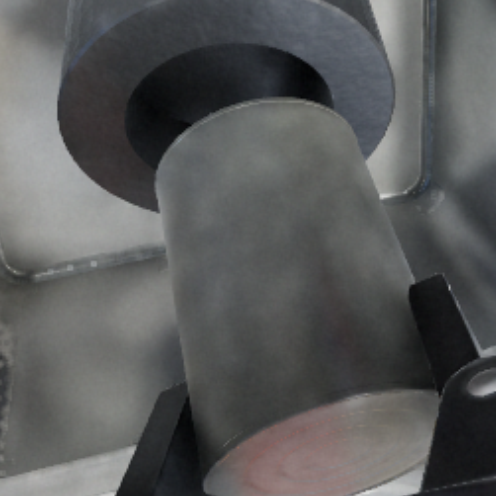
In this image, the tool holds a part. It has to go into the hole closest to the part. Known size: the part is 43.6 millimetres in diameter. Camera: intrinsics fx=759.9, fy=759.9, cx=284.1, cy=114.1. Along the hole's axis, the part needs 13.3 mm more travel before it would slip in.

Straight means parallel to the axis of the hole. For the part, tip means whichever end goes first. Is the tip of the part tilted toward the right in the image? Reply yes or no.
no
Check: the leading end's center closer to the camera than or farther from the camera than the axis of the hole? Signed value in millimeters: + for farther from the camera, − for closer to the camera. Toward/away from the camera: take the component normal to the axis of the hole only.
2
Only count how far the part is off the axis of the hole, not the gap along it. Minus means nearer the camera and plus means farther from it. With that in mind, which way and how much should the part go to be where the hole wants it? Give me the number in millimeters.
-2 mm
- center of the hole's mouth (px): (231, 122)
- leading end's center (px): (258, 171)
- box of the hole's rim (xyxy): [124, 43, 333, 187]
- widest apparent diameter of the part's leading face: 207 px
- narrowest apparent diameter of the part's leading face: 131 px
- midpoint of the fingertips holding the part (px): (321, 366)
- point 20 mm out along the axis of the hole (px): (238, 193)
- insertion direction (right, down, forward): [-0.12, -0.72, 0.68]
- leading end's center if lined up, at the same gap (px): (235, 168)
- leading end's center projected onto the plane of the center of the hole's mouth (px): (252, 125)
